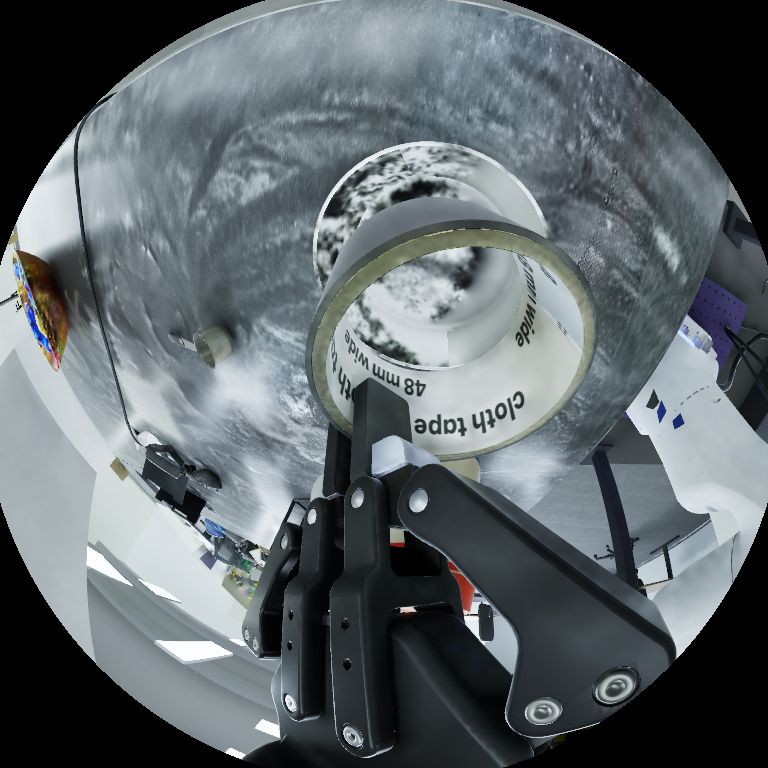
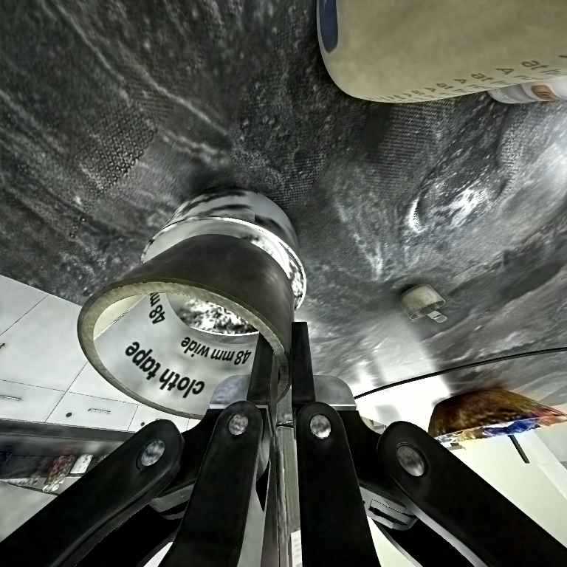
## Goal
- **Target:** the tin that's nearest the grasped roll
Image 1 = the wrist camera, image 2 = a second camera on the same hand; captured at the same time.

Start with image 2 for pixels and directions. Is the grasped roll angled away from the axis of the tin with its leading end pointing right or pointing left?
Right

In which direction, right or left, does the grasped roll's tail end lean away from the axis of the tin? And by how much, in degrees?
Left, 10°

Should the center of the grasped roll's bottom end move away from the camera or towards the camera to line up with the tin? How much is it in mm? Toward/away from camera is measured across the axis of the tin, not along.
Away, 12 mm

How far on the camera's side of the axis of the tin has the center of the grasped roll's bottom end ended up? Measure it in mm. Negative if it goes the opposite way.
12

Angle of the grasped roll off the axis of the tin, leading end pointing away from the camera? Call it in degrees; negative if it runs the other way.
10
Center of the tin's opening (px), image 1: (429, 265)
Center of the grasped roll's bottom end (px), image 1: (436, 301)
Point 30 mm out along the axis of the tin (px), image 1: (423, 283)
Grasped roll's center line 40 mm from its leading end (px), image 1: (458, 361)
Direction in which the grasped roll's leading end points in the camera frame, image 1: [-0.01, -0.68, 0.73]
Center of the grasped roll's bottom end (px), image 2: (226, 301)
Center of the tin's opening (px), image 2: (228, 292)
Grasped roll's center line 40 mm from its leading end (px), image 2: (199, 351)
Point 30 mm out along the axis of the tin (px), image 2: (222, 325)
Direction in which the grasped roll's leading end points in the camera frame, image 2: [0.05, -0.49, 0.87]
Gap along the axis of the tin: 20 mm
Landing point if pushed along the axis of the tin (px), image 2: (230, 281)
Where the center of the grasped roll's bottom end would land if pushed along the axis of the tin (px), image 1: (438, 287)

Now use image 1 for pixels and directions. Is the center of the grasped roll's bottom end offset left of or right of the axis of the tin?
Right

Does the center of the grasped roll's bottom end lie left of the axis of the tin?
No

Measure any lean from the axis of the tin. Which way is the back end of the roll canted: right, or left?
It's canted right.
